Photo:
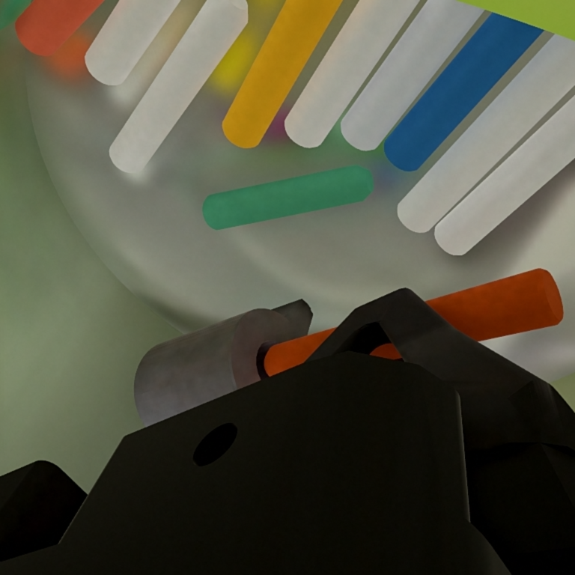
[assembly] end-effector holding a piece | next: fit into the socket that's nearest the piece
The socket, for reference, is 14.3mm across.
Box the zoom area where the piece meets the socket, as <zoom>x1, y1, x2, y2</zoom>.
<zoom>220, 300, 330, 410</zoom>
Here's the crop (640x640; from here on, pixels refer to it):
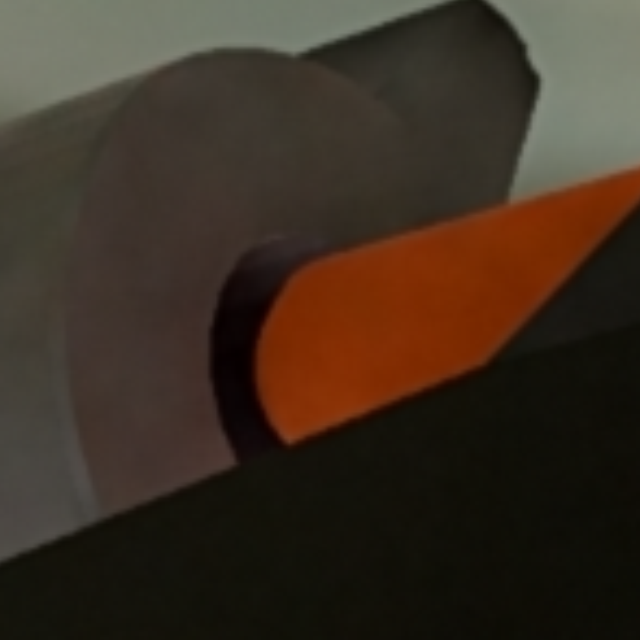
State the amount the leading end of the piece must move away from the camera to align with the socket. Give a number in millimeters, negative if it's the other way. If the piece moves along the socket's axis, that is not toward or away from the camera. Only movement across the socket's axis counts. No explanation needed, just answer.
2.2
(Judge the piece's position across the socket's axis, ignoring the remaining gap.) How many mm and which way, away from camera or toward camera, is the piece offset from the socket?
2.2 mm toward the camera.
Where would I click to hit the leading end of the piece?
(306, 379)
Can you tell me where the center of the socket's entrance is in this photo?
(318, 384)
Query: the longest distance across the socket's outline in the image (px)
310
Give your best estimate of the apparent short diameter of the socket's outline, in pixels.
199
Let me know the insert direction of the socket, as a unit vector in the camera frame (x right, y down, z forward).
[-0.75, 0.28, 0.60]
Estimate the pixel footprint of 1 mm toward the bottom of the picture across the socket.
21.7
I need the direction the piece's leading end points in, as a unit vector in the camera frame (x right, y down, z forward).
[-0.74, 0.27, 0.61]
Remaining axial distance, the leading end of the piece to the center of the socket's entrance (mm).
1.3 mm
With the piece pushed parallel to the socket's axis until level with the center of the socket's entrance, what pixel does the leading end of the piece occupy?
(285, 385)
